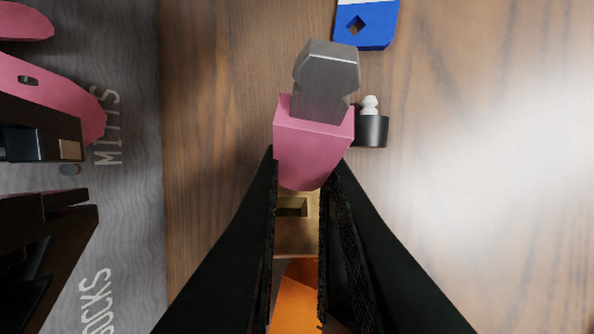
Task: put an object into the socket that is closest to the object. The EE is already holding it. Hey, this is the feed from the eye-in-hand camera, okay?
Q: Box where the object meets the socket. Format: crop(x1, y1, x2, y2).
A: crop(90, 0, 400, 310)
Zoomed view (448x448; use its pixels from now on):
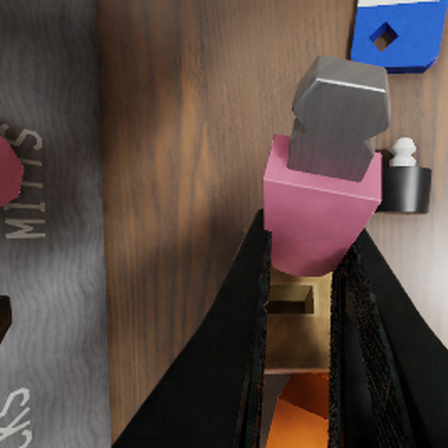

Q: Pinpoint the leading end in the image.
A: (299, 259)

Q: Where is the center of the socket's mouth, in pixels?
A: (288, 298)

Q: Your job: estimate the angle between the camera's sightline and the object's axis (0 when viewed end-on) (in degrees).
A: 23 degrees

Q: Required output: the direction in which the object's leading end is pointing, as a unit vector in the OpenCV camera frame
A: [-0.10, 0.44, 0.89]

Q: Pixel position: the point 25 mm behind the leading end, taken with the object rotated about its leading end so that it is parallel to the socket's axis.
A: (312, 215)

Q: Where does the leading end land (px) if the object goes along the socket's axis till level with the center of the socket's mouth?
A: (290, 290)

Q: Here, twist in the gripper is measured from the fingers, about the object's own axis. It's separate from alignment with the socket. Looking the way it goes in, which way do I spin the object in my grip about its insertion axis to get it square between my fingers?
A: Counterclockwise

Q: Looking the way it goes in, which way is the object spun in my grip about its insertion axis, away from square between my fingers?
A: Clockwise

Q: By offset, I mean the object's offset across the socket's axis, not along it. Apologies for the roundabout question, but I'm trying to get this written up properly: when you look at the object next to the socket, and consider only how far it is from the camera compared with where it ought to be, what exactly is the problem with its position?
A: It's too far from the camera

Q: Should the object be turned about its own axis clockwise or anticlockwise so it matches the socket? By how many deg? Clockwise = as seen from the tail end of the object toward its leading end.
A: anticlockwise, 10 degrees

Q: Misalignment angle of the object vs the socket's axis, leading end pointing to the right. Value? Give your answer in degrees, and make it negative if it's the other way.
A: 0

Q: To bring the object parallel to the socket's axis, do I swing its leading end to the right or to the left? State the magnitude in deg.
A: 0 degrees

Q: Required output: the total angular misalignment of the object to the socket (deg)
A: 3 degrees
